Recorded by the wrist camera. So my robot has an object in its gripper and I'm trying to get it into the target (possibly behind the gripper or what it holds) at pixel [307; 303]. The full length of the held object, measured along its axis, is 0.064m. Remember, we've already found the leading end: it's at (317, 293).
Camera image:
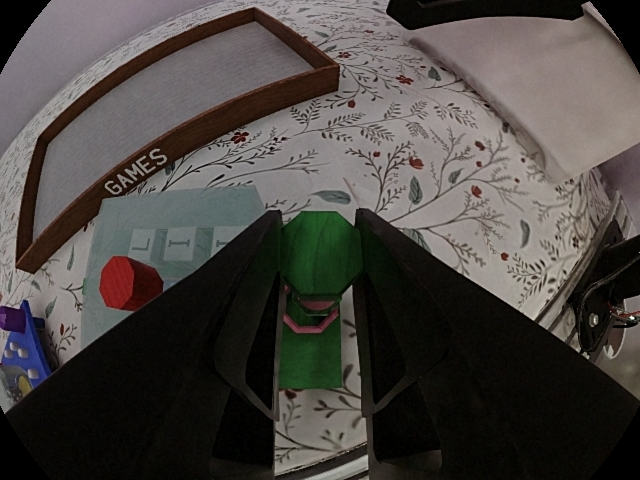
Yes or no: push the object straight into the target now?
No. Swing the object's top 4° toward the bottom of the picture, pivoting on its leading end. Shift the object 5.0 mm to the left and 3.9 mm toward the bottom of the picture. Then guide it straight in.
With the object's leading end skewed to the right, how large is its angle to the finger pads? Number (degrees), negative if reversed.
0
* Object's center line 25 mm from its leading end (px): (317, 283)
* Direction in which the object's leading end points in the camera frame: [-0.02, 0.37, 0.93]
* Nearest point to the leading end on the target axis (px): (306, 301)
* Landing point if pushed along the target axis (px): (317, 296)
